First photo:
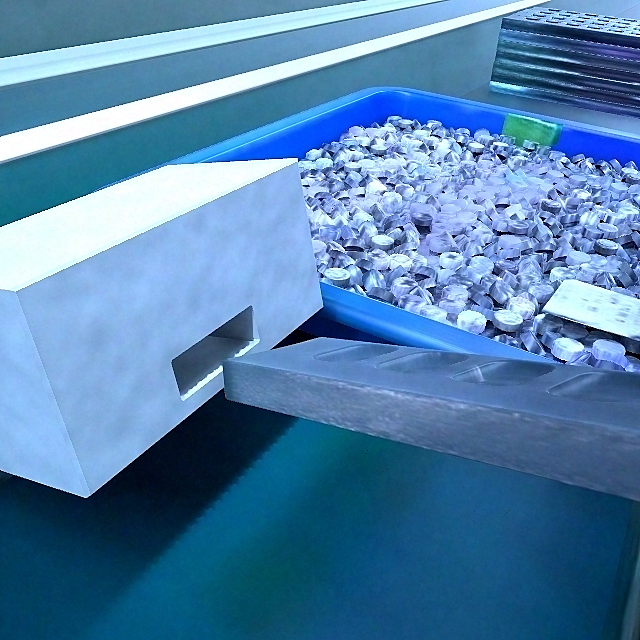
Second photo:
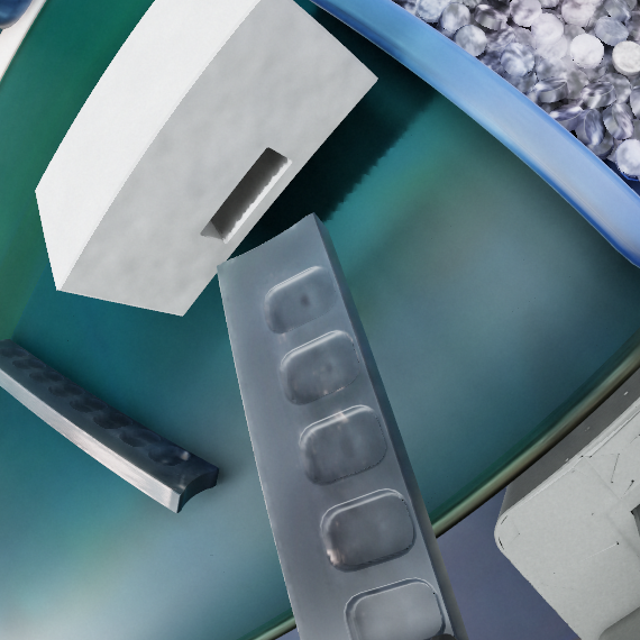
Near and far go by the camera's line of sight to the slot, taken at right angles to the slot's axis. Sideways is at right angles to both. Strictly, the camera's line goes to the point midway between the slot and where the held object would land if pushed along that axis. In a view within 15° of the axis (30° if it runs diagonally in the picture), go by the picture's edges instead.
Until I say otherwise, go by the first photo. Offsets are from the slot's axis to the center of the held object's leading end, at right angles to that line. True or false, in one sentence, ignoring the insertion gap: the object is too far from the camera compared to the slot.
False, it is not too far from the camera.

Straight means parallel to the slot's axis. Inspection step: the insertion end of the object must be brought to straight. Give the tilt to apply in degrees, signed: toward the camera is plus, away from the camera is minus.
15°

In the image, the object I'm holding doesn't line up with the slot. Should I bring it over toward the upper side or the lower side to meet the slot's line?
upper

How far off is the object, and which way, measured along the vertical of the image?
2.2 mm toward the bottom

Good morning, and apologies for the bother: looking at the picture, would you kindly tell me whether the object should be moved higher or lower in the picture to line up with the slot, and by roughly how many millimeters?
Higher, by 2.2 mm

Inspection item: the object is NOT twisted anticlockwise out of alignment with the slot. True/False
True
